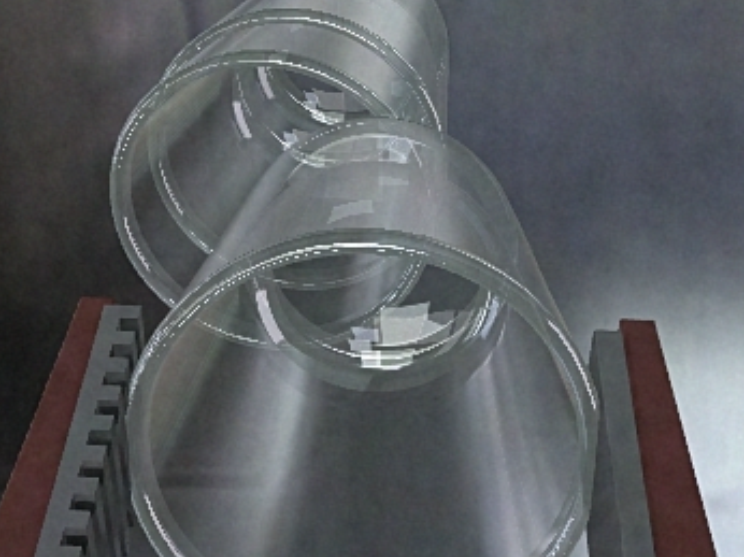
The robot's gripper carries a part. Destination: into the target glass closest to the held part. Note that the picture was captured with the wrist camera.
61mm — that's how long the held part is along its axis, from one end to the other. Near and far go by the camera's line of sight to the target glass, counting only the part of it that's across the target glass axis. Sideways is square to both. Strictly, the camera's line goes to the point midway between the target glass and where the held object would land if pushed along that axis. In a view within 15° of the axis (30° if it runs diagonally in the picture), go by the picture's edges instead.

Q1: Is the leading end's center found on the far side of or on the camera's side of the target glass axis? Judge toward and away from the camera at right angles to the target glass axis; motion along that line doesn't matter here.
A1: camera's side
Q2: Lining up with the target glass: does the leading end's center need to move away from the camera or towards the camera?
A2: away
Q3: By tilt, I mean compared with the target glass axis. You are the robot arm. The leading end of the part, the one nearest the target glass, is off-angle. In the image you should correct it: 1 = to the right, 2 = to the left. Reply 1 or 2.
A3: 1
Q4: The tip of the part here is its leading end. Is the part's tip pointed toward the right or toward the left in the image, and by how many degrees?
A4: Toward the left, 4.3°
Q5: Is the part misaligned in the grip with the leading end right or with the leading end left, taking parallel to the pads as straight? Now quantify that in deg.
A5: 0.6 degrees right
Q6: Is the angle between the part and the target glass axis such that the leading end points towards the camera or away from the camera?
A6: away
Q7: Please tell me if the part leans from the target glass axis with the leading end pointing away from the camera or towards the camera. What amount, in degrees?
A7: 6.9 degrees away
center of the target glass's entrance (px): (268, 210)
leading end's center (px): (379, 242)
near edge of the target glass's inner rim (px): (318, 79)
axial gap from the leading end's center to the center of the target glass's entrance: 11.2 mm
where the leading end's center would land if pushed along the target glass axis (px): (390, 208)
